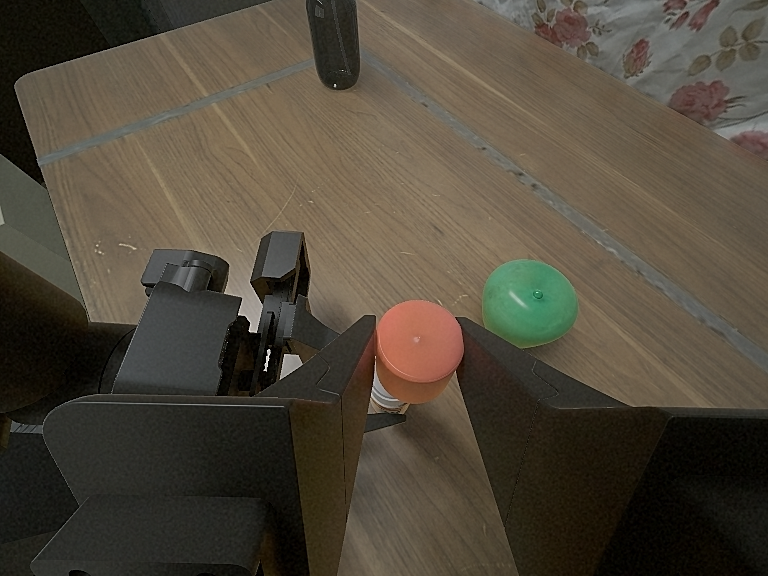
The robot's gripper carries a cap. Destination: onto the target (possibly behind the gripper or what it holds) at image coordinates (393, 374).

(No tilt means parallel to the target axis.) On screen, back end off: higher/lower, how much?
Higher, 6°
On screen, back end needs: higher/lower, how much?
Lower, 6°
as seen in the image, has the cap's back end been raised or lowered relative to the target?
it's been raised.
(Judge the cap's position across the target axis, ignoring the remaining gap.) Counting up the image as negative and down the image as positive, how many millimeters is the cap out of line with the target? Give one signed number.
+4.5 mm
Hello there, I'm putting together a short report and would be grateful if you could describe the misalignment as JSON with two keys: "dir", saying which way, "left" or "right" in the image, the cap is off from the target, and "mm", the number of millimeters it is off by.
{"dir": "right", "mm": 5.9}
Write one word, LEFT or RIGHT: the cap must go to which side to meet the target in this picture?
LEFT
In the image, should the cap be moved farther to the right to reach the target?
No
